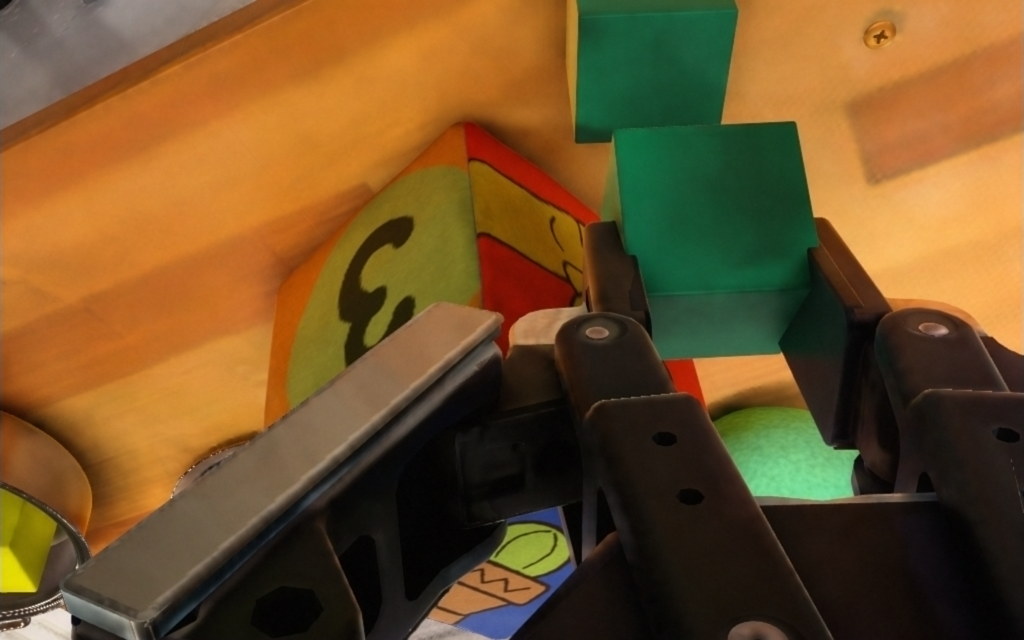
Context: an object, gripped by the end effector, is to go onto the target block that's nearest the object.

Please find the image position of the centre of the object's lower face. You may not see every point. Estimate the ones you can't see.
(690, 170)

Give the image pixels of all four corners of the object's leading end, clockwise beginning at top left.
(612, 127), (797, 119), (757, 207), (599, 215)

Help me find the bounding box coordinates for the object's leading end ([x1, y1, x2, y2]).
[599, 119, 797, 215]

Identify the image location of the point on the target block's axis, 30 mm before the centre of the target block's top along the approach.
(674, 182)

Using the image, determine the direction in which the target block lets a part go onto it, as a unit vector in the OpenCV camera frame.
[-0.03, -0.74, 0.68]

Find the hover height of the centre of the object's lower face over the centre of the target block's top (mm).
28.3

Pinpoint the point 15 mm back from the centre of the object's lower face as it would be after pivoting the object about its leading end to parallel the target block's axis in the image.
(704, 229)

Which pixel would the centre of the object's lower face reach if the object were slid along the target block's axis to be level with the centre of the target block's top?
(668, 76)

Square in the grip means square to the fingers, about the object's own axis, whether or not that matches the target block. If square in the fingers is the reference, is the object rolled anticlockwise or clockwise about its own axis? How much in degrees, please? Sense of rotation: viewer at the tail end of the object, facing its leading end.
1 degree clockwise

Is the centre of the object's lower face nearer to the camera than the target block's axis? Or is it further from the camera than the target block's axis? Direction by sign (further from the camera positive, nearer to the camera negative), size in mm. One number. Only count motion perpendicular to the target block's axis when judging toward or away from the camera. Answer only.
-0.2

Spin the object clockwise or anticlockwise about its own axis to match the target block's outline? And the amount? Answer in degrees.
0 degrees

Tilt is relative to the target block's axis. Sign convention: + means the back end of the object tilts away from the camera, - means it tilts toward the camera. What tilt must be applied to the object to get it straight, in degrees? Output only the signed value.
-20

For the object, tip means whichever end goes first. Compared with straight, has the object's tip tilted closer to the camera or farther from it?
Closer to the camera.
